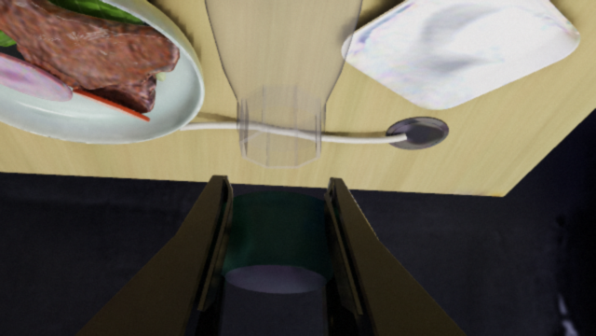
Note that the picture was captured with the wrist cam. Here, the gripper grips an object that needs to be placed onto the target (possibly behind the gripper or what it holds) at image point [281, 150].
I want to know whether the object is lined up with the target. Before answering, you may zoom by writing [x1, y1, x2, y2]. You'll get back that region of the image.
[140, 90, 370, 320]
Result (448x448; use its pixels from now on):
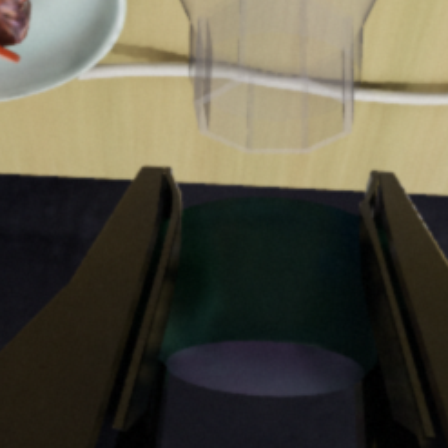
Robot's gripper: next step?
Swing the object's tail end 2° to the right, pivoting on its leading end. Shift the object 3.0 mm toward the viewer. Then push it straight on.
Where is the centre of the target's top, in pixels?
(275, 118)
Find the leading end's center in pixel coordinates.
(272, 243)
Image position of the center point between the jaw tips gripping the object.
(272, 212)
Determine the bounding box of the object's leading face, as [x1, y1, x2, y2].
[161, 197, 383, 281]
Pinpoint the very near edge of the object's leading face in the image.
(273, 196)
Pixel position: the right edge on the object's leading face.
(383, 248)
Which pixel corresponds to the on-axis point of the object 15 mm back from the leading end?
(266, 344)
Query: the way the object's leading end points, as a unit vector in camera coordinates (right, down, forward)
[0.04, -0.89, 0.45]
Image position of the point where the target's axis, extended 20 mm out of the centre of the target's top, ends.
(272, 243)
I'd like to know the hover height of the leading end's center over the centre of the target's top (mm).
18.8 mm
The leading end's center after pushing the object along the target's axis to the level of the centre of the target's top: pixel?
(274, 127)
